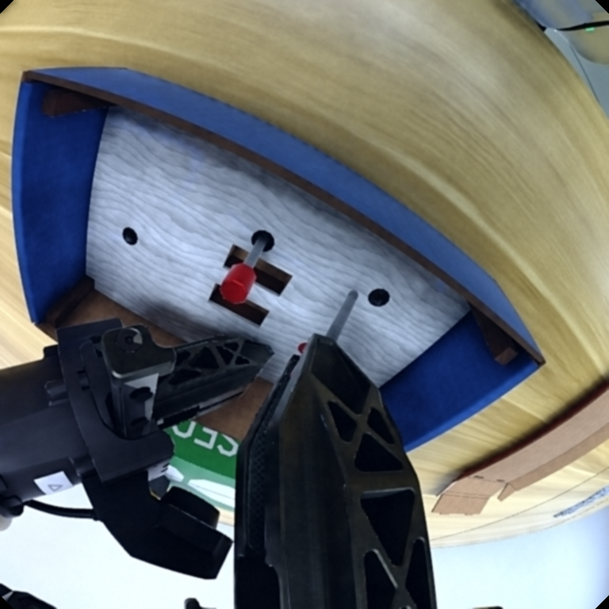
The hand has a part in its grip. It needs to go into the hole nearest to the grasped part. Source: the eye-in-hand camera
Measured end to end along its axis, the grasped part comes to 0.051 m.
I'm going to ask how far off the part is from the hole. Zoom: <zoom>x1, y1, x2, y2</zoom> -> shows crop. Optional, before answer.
<zoom>240, 200, 410, 370</zoom>
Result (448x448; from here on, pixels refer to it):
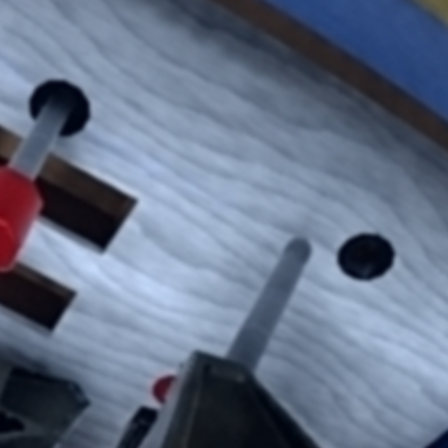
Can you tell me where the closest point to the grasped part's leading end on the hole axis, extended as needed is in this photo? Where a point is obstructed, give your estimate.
[373, 310]
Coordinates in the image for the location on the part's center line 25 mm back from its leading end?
[255, 334]
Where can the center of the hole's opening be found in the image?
[366, 257]
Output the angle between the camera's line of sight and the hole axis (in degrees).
36 degrees
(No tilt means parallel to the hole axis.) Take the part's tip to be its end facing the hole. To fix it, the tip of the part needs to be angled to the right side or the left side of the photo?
It needs to be angled to the left side.
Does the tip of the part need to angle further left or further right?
Further left
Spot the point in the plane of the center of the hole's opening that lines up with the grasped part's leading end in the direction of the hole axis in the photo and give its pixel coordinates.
[300, 191]
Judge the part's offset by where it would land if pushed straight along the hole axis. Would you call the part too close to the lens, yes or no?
Yes
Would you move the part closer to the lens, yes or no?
No
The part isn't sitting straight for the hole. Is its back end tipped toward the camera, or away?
Toward
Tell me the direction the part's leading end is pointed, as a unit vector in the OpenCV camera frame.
[0.37, -0.49, 0.79]
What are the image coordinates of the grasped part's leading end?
[303, 241]
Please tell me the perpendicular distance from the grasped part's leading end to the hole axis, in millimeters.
17.4 mm
